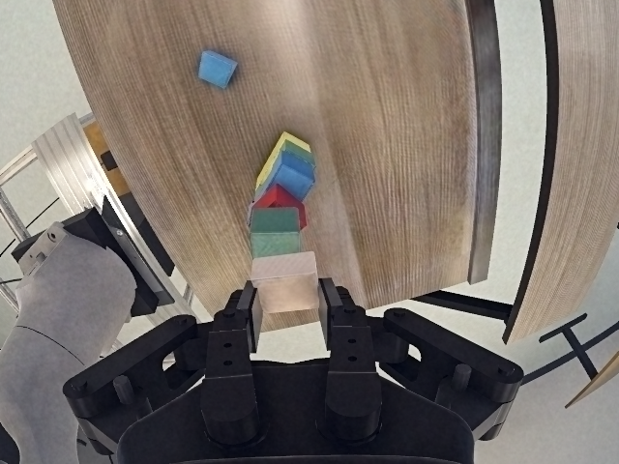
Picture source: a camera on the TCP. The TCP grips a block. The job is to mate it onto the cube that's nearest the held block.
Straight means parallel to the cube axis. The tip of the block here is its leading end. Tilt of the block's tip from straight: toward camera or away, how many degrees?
Toward, 6°

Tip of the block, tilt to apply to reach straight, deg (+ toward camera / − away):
-6°

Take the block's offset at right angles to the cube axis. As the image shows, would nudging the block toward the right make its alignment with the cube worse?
Yes

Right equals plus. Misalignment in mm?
6.5 mm

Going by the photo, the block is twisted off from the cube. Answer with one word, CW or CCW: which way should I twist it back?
CW

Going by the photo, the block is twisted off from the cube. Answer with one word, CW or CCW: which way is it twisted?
CCW

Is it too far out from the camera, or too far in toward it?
Too far in toward the camera, 8.4 mm.

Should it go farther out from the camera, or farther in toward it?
Farther out from the camera, 8.4 mm.

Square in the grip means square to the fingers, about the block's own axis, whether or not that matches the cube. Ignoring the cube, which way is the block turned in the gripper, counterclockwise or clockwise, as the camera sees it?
It's turned counterclockwise in the gripper.

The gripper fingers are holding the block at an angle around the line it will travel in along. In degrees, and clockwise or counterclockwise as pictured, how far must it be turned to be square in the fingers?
8 degrees, clockwise
